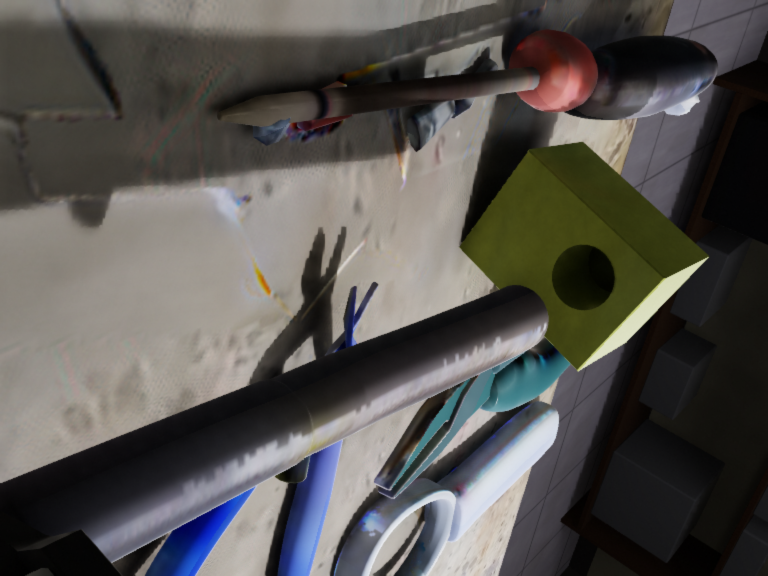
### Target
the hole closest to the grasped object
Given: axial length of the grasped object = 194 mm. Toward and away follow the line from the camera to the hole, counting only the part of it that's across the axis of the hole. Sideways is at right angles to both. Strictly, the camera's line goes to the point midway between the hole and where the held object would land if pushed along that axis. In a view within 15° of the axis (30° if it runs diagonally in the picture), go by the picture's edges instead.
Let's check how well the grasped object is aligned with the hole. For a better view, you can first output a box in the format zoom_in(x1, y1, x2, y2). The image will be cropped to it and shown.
zoom_in(340, 160, 680, 500)
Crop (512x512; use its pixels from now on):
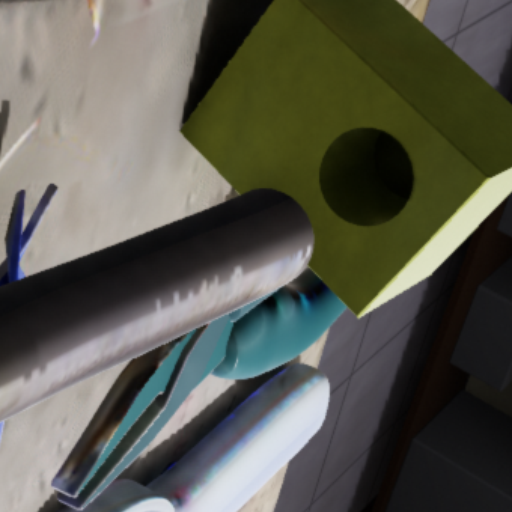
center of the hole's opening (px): (364, 176)
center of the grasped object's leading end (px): (269, 235)
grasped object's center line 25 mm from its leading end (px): (190, 272)
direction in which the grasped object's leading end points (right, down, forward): [0.64, -0.21, 0.74]
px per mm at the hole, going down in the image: 5.1
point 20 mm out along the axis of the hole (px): (315, 197)
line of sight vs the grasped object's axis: 34°
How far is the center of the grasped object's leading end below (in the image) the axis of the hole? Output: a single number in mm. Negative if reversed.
3.1
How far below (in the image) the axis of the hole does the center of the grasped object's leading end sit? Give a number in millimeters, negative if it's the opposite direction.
3.1
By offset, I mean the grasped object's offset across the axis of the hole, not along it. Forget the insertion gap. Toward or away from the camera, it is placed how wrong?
Too far away from the camera
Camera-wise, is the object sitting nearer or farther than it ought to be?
farther
